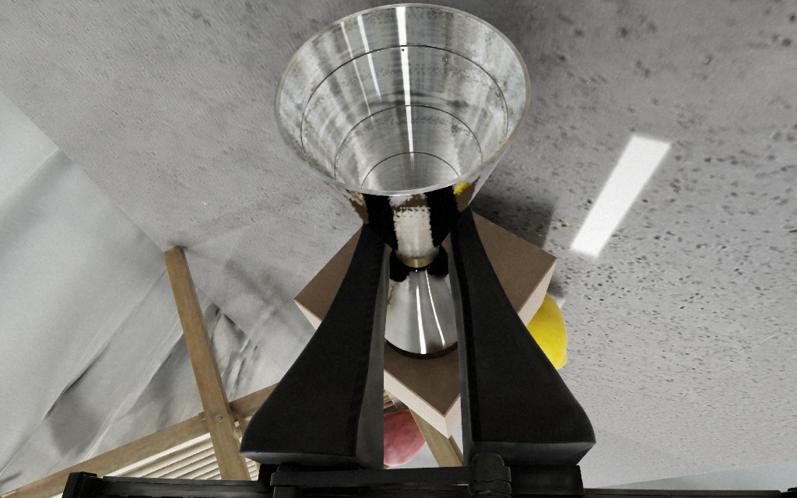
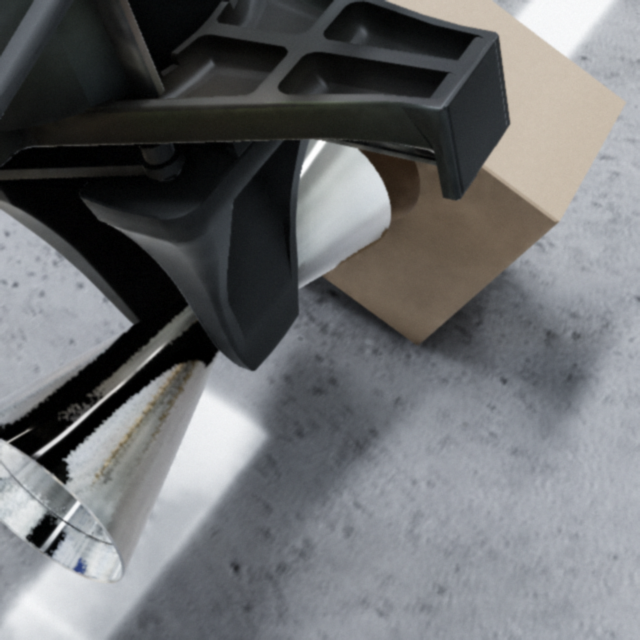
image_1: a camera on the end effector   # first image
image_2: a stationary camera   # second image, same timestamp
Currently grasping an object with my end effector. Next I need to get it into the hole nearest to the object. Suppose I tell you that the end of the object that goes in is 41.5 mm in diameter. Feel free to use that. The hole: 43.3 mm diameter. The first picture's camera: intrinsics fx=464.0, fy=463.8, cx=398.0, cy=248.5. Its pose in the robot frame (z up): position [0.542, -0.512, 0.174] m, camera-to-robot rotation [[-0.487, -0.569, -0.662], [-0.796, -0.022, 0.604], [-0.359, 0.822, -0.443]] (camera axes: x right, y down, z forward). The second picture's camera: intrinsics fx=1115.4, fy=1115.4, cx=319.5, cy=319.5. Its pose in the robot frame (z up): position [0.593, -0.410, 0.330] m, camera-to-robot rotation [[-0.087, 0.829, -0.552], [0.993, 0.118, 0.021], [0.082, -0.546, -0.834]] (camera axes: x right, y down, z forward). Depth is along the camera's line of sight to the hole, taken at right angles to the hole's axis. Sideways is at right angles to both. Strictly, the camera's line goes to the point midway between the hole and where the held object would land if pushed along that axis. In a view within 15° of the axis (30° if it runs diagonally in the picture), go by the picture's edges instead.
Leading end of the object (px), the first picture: [423, 302]
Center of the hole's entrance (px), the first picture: [424, 309]
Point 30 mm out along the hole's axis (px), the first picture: [418, 277]
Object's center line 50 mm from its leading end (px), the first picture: [416, 244]
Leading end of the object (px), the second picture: [322, 186]
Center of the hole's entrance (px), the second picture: [347, 161]
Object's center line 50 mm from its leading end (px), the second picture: [211, 310]
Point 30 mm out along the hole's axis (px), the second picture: [292, 236]
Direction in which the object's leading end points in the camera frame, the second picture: [0.53, -0.65, 0.54]
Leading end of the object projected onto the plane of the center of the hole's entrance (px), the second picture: [345, 155]
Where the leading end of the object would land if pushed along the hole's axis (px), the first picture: [425, 314]

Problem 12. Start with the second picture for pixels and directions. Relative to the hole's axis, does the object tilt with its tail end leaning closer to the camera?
Yes

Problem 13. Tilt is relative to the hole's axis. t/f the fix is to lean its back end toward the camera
false

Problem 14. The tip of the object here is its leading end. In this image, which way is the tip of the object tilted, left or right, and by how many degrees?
Right, 4 degrees

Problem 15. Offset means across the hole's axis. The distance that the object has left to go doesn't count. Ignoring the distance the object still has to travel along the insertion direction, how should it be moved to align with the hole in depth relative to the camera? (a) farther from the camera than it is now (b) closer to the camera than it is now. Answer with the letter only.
a

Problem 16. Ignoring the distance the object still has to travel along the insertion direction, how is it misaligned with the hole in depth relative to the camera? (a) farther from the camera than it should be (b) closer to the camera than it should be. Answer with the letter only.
b

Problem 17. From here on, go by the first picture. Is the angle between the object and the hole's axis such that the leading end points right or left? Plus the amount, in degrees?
Left, 2°
